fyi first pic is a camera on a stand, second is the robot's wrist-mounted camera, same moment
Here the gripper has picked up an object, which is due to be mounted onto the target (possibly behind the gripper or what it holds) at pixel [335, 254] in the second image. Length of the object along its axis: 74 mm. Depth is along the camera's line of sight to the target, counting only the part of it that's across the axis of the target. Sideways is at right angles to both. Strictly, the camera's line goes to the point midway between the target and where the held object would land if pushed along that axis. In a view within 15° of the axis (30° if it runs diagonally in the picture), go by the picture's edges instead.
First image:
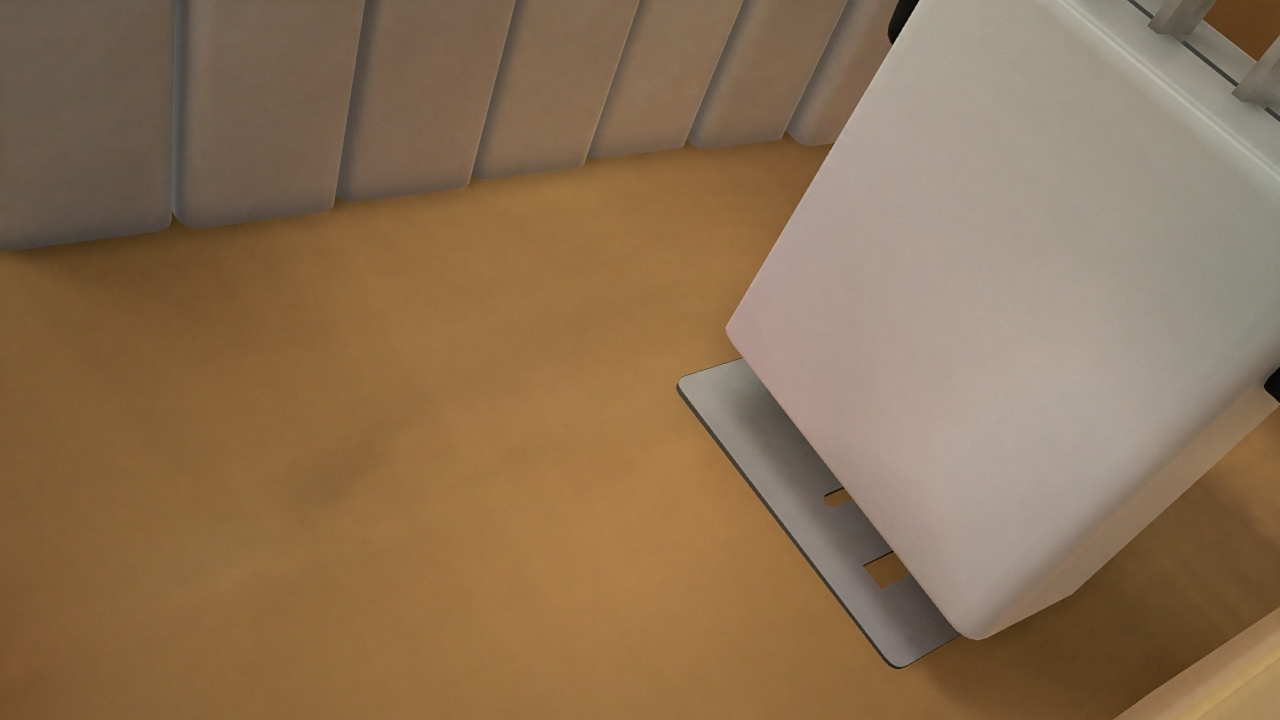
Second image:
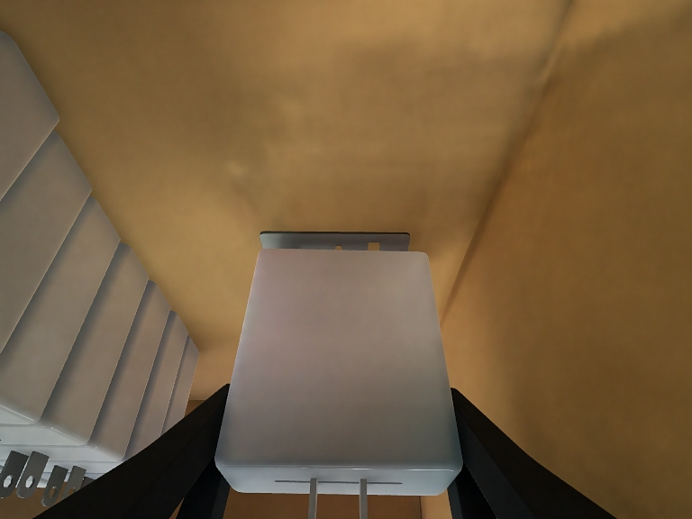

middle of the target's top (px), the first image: [834, 489]
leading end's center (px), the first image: [895, 452]
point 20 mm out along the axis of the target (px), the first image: [898, 398]
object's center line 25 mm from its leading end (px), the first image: [1000, 322]
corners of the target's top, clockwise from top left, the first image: [671, 378], [786, 342], [1008, 607], [894, 673]
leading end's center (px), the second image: [342, 275]
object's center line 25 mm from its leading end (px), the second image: [341, 341]
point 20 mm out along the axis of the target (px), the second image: [333, 303]
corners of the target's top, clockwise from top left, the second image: [257, 232], [411, 233], [403, 273], [268, 273]
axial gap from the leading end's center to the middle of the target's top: 11.0 mm
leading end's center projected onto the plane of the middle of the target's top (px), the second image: [343, 250]
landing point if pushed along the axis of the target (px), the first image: [860, 499]
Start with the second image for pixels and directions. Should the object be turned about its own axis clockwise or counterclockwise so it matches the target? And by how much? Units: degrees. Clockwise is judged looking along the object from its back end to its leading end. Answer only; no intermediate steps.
1.4° counterclockwise
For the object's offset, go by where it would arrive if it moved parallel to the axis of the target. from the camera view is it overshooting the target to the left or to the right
to the right
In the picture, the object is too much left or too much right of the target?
Too much right
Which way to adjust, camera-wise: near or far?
Far.
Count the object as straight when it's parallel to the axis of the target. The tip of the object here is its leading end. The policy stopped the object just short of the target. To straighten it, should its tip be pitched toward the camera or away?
Its tip should be pitched toward the camera.
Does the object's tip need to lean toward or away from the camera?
It needs to lean toward the camera.
